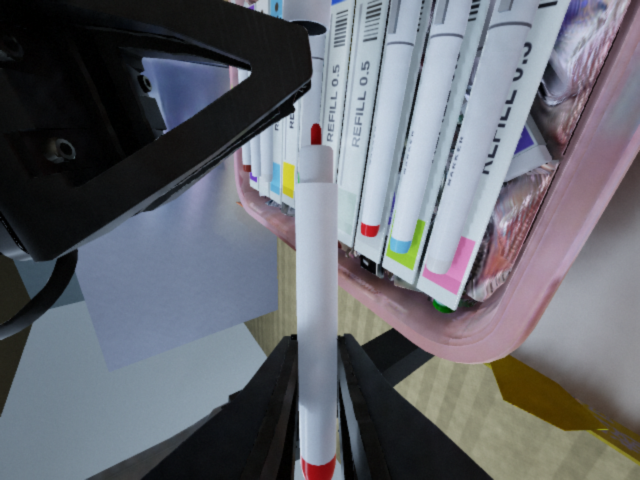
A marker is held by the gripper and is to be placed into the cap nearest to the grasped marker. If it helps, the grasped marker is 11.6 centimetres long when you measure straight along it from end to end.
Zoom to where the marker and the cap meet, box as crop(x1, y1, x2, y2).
crop(200, 0, 500, 300)
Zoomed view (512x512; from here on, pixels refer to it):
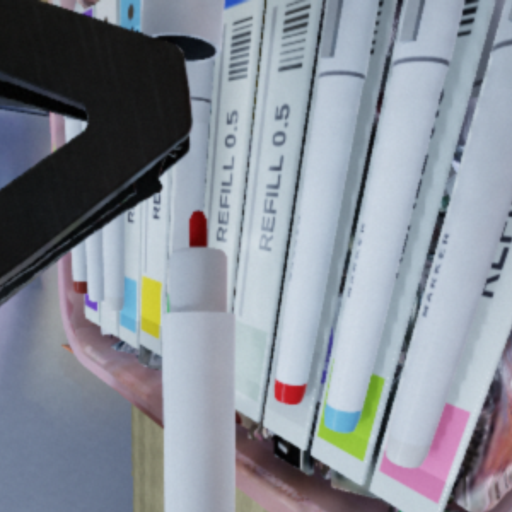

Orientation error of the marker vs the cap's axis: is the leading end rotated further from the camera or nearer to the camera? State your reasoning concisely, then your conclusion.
If it were straight, the marker would be seen about 88° from end-on
It's seen about 73° from end-on
Its back end leans 88 - 73 = 15° nearer to the camera, so its leading end points further from the camera
So: further

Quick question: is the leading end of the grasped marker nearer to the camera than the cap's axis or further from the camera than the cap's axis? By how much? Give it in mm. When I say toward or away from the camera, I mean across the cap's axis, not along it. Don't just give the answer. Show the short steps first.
Leading end at (198, 210), cap at (181, 48)
Gap along the axis ≈ 24.1 mm
Pushed straight in, it lands at (206, 42)
Its miss has a component of 8.5 px nearer to the camera
Scale that way ≈ 2.27 px/mm
Offset = 8.5 / 2.27 = 3.7 mm
So: nearer, 3.7 mm

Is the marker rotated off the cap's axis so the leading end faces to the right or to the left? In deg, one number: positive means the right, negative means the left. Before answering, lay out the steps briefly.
Leading end at (198, 210)
50 mm back along its center line: (199, 488)
If it were straight, that would be at (185, 463)
The difference has a component of 13.2 px to the right
At about 4.97 px/mm, that's 13.2 / 4.97 = 2.7 mm
Its back end leans asin(2.7 / 50) = 3° that way, so its leading end points to the left
So: -3
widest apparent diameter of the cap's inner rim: 71 px
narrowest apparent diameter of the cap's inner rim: 25 px
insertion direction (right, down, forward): [0.06, -0.93, -0.37]
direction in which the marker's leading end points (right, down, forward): [0.00, -0.99, -0.12]
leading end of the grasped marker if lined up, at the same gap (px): (175, 209)
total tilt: 15°
